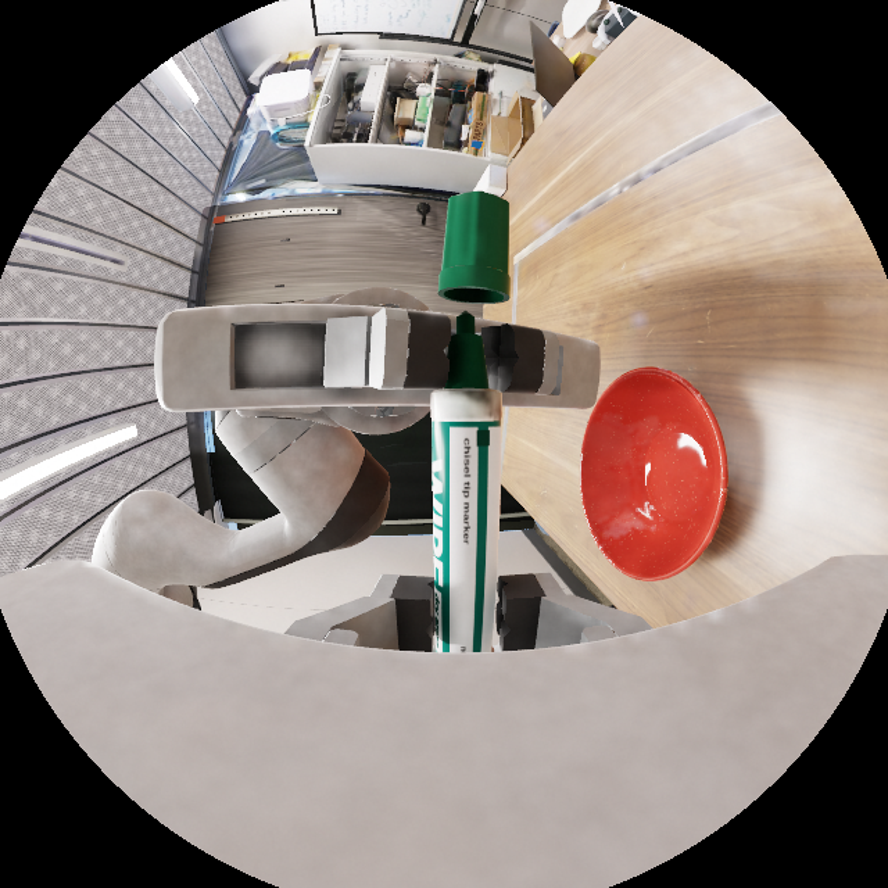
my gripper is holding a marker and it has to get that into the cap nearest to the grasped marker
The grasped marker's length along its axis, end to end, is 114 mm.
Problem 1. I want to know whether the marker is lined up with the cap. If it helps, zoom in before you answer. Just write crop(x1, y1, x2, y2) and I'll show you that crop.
crop(400, 250, 580, 430)
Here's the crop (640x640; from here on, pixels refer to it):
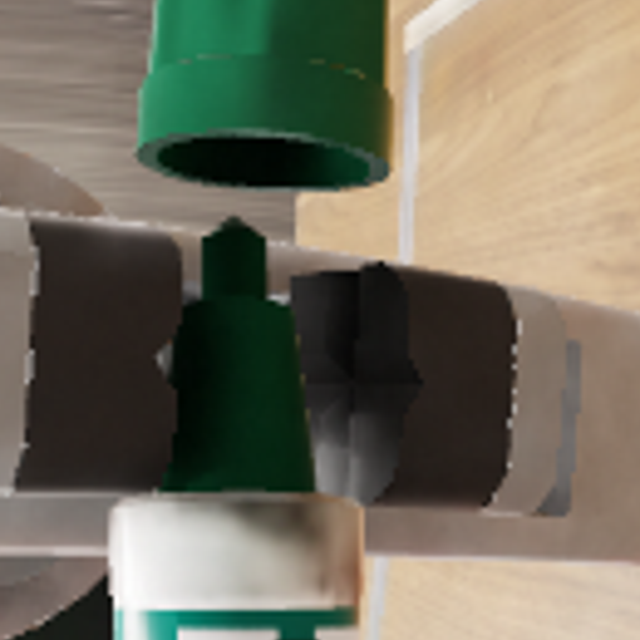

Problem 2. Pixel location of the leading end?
[233, 214]

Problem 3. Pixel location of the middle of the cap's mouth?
[263, 164]

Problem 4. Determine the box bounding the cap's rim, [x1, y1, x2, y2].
[155, 135, 371, 188]

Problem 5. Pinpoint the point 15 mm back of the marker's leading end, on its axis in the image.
[236, 426]

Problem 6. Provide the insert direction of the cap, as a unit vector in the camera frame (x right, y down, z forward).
[0.06, -0.98, -0.21]

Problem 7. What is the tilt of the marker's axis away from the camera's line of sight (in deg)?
72

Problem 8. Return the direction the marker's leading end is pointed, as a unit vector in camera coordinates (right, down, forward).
[-0.01, -1.00, -0.09]

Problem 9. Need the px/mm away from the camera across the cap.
3.4

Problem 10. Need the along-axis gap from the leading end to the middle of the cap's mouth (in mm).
3.8

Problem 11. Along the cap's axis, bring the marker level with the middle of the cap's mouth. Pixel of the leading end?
[236, 162]

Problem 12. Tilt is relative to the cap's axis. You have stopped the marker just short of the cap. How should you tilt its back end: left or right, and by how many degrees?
Left, 4°

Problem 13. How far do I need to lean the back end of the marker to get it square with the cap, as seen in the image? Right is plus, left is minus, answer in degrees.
-4°
